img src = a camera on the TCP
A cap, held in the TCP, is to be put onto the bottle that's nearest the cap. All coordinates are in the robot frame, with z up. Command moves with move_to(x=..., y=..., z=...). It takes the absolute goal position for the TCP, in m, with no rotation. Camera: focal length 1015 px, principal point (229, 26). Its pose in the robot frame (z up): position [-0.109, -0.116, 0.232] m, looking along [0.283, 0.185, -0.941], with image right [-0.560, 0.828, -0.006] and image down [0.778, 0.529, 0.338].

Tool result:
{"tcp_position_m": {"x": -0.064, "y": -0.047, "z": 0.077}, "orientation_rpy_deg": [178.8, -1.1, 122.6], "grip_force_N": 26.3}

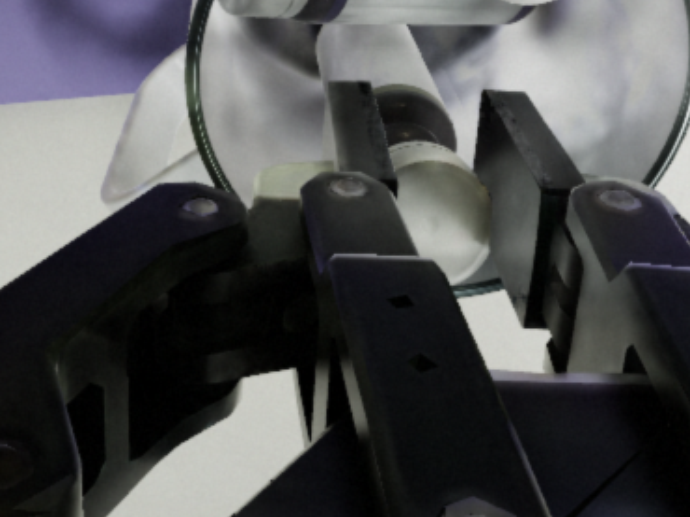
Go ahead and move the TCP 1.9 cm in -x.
move_to(x=-0.083, y=-0.047, z=0.077)
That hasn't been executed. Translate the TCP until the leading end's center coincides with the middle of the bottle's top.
move_to(x=-0.060, y=-0.042, z=0.055)
